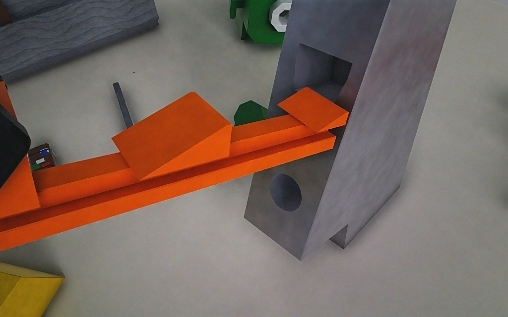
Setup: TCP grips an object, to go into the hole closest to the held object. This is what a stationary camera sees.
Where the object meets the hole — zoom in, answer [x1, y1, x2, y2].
[160, 20, 430, 290]
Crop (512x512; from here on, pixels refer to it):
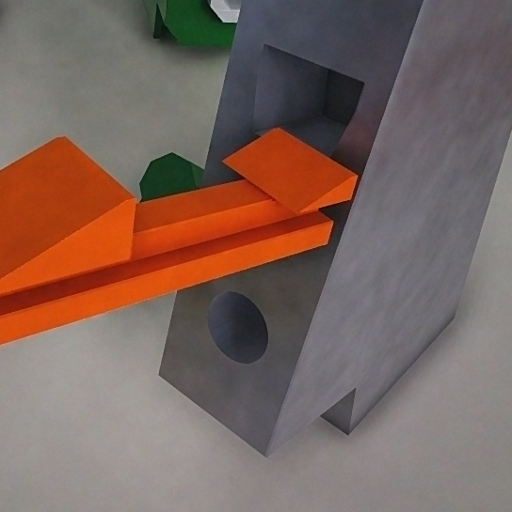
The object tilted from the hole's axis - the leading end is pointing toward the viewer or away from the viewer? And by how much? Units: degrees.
toward, 13 deg
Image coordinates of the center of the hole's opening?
(299, 107)
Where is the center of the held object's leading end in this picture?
(307, 187)
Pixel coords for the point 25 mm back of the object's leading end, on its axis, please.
(196, 215)
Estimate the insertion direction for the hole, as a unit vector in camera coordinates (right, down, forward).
[0.67, -0.27, 0.70]
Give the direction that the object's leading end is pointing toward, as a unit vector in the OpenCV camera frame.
[0.82, -0.23, 0.53]
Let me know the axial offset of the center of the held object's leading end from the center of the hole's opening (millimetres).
4.2 mm
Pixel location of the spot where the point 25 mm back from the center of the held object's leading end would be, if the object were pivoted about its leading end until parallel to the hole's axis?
(221, 219)
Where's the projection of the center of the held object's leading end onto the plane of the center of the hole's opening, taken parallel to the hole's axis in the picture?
(319, 183)
